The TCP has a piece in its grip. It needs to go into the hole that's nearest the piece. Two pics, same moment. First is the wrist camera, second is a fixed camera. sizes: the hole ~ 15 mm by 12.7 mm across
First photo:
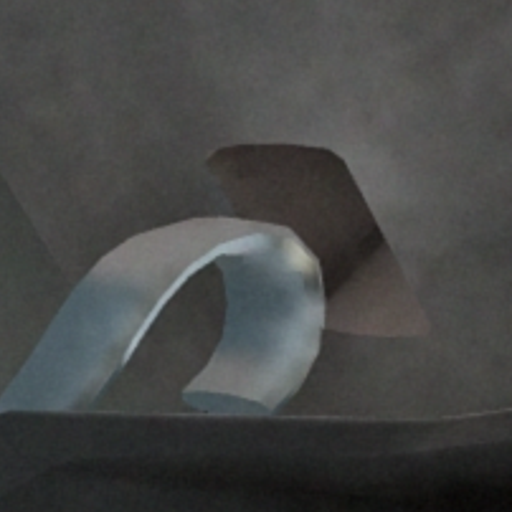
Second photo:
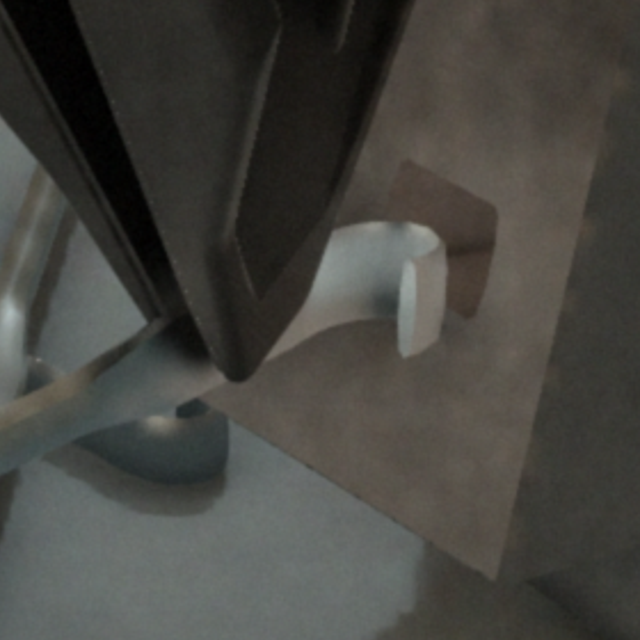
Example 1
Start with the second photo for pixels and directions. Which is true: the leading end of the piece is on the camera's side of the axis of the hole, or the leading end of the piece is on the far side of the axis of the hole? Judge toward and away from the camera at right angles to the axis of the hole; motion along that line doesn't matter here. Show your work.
The second photo: leading end at [422, 271], hole at [437, 238]
The first photo: leading end at [265, 239], hole at [315, 242]
Let g be the gap along the axis, d the offset away from the second photo's camera, and s the offset downward in the second photo
s ≈ 2.9 mm
In the second photo it looks 2.2 mm out along the axis: 0.69 g + 0.72 d = 2.2
In the first photo it looks -2.4 mm across the axis (right is positive): -1.0 d + 0.02 s = -2.4
Solving: g = 0.6 mm, d = 2.5 mm
Answer: far side
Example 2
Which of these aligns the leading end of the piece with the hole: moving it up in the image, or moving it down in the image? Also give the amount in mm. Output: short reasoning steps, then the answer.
Leading end at [422, 271], hole at [437, 238]
Gap along the axis ≈ 0.6 mm
Pushed straight in, it lands at [426, 270]
Its miss has a component of 28.8 px down in the image
Scale that way ≈ 9.81 px/mm
Offset = 28.8 / 9.81 = 2.9 mm
Answer: up, 2.9 mm
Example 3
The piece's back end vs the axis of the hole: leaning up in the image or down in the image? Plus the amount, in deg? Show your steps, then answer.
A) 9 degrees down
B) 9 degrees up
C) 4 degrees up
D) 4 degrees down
Leading end at [422, 271]
50 mm back along its center line: [123, 416]
If it were straight, that would be at [55, 347]
The difference has a component of 80.6 px down in the image
At about 10.77 px/mm, that's 80.6 / 10.77 = 7.5 mm
Its back end leans asin(7.5 / 50) = 9° that way, so its leading end points up in the image
Answer: A
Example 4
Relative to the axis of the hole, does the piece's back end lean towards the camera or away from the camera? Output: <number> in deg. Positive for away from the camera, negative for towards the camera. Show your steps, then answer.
Leading end at [422, 271]
50 mm back along its center line: [123, 416]
If it were straight, that would be at [55, 347]
The difference has a component of 44.3 px towards the camera
At about 7.03 px/mm, that's 44.3 / 7.03 = 6.3 mm
Its back end leans asin(6.3 / 50) = 7° that way, so its leading end points away from the camera
Answer: -7
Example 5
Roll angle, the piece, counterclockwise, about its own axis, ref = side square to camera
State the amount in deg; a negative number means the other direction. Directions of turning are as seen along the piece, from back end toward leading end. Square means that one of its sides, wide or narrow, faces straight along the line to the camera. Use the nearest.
-36
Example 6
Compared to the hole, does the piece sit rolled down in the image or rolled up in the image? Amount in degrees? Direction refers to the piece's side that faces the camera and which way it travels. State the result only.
up, 7 degrees
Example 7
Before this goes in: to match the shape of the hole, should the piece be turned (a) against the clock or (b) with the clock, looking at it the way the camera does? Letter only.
b
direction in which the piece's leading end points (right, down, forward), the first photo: [0.59, -0.77, 0.25]
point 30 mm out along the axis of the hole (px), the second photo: [225, 280]
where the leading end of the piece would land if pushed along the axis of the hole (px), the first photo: [271, 233]
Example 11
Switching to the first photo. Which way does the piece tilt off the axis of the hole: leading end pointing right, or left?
left
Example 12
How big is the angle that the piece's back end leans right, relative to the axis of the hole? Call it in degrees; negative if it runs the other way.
8
